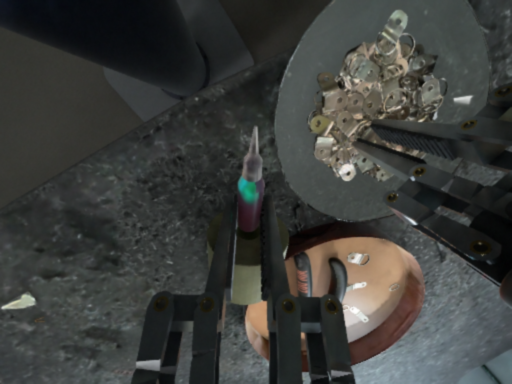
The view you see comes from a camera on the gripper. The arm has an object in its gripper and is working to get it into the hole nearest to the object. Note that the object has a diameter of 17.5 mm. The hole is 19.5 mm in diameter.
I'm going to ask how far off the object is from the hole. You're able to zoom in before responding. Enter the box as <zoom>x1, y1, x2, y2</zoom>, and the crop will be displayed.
<zoom>180, 140, 290, 250</zoom>
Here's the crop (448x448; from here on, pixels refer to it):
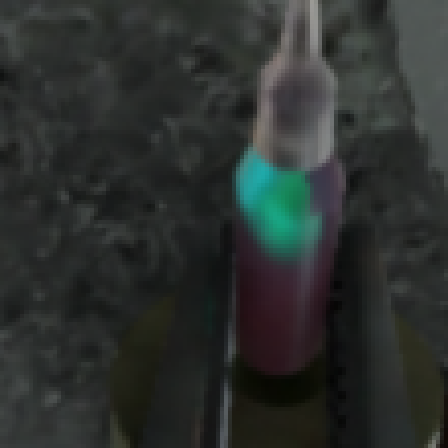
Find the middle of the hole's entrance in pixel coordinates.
[278, 370]
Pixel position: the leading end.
[277, 340]
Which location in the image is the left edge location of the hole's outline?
[229, 366]
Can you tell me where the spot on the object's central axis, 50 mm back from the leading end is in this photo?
[292, 149]
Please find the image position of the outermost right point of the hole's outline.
[327, 374]
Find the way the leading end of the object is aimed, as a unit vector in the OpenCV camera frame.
[-0.07, 0.70, 0.71]
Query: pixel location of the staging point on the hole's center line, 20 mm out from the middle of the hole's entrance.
[285, 292]
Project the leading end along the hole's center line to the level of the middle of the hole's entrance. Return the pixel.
[275, 363]
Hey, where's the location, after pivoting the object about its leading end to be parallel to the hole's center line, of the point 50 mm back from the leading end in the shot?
[296, 111]
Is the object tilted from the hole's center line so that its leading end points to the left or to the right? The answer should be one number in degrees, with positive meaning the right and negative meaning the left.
0
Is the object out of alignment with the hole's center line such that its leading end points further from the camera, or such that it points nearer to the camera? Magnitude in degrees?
further, 13°
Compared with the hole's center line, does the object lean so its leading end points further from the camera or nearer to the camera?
further
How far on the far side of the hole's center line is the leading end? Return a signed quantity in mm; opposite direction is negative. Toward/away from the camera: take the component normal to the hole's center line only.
1.9
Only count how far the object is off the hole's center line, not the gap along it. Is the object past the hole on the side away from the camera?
Yes
